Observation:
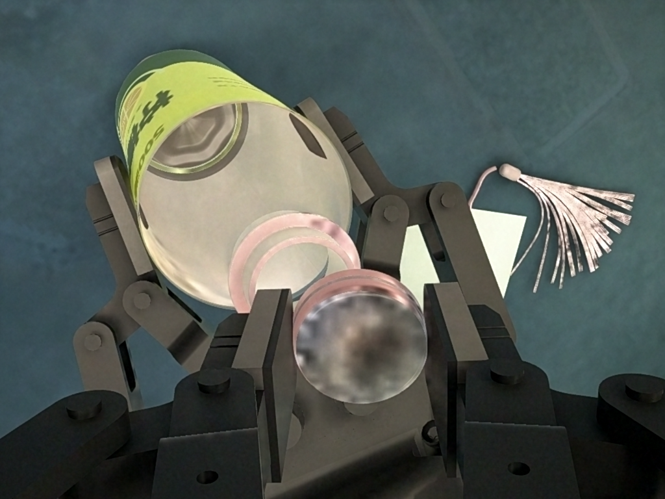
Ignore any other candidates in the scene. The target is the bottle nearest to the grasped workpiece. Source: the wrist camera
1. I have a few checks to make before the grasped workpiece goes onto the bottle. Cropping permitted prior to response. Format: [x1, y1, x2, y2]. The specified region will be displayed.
[170, 130, 490, 450]
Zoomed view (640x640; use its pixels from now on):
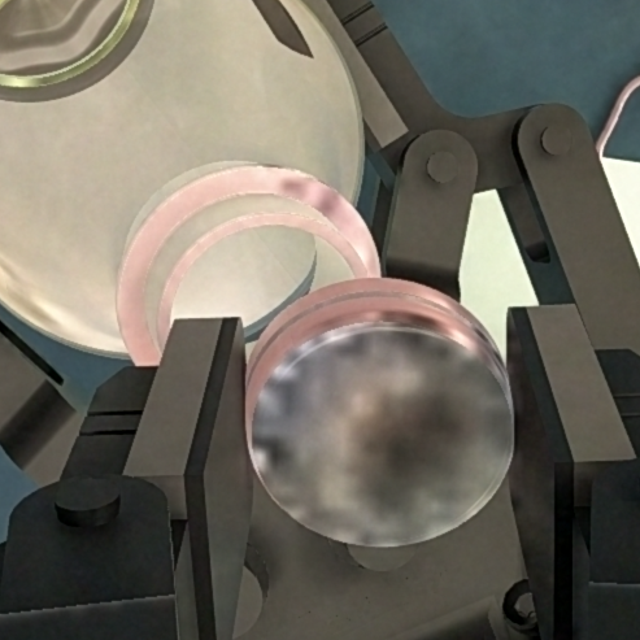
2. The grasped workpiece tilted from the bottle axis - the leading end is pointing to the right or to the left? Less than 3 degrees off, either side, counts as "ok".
right
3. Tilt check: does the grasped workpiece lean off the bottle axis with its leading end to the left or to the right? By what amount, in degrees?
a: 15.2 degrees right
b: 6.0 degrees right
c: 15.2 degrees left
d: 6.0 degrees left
a
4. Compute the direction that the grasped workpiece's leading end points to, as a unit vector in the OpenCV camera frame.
[0.02, -0.40, 0.92]
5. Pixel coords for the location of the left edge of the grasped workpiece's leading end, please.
(242, 393)
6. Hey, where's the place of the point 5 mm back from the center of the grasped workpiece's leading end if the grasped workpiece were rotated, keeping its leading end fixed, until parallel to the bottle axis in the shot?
(389, 416)
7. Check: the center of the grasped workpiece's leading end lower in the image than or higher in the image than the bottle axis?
lower
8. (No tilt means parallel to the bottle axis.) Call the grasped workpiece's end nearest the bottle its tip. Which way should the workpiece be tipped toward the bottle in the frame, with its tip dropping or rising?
dropping
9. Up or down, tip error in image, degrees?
Up 4.9°
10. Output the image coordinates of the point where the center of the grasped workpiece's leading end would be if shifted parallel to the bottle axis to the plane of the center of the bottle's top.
(346, 353)
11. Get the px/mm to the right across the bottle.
8.8
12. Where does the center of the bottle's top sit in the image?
(268, 318)
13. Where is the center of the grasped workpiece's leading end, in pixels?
(375, 397)
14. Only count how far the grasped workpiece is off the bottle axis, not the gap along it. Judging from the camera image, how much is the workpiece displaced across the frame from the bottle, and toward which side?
9.1 mm toward the right
